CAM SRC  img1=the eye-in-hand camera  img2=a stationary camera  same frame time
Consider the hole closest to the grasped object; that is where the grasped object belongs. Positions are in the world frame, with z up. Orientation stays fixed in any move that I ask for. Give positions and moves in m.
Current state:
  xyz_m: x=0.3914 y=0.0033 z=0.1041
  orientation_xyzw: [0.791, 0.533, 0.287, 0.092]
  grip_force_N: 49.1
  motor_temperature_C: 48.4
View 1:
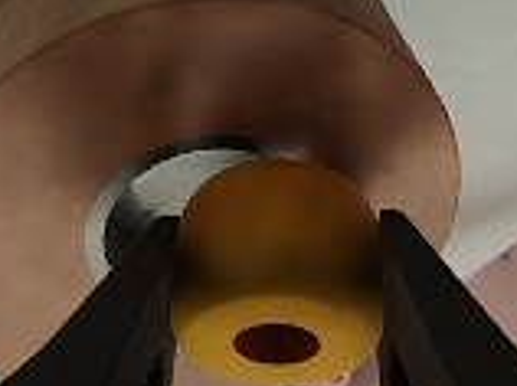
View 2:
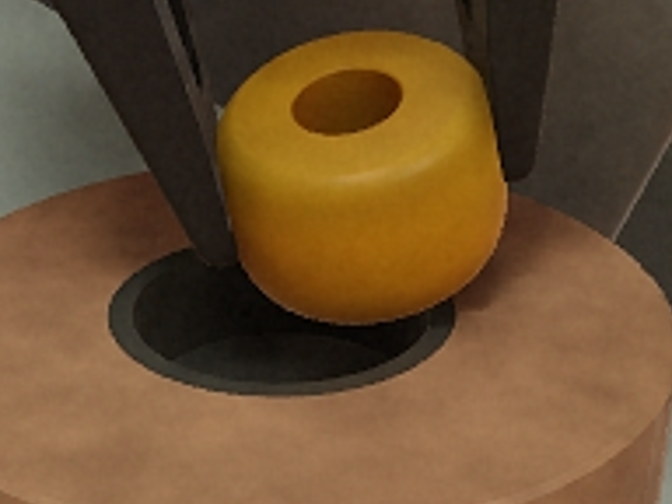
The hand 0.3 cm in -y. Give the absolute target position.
x=0.3914 y=0.0003 z=0.1041
